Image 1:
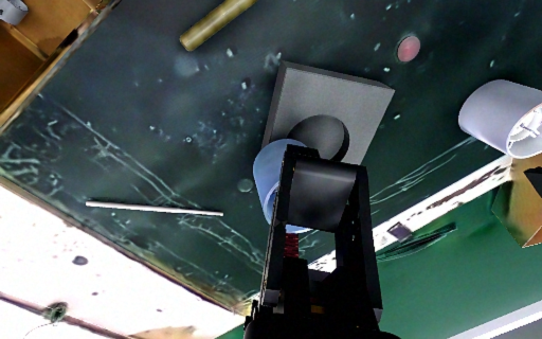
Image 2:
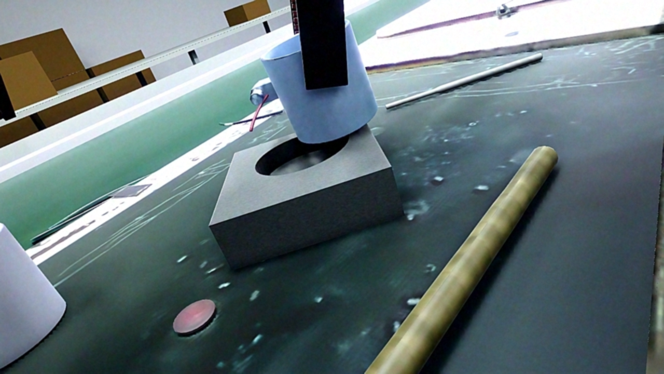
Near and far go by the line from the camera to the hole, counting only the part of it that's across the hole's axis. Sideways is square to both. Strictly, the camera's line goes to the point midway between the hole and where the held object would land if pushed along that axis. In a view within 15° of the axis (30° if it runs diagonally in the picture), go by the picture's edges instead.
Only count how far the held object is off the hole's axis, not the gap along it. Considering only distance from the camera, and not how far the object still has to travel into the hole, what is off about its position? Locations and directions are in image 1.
It is too far from the camera
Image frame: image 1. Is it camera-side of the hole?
No.
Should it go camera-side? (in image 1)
Yes.
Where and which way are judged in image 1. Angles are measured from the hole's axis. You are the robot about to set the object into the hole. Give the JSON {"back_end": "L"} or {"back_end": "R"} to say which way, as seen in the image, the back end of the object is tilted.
{"back_end": "R"}
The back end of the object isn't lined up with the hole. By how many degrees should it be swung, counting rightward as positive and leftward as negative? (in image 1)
-6°
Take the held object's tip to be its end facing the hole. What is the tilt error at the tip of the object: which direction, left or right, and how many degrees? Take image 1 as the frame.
Left, 6°
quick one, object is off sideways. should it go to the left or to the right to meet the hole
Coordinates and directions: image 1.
to the right
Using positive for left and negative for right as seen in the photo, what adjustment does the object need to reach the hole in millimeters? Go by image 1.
-34.8 mm
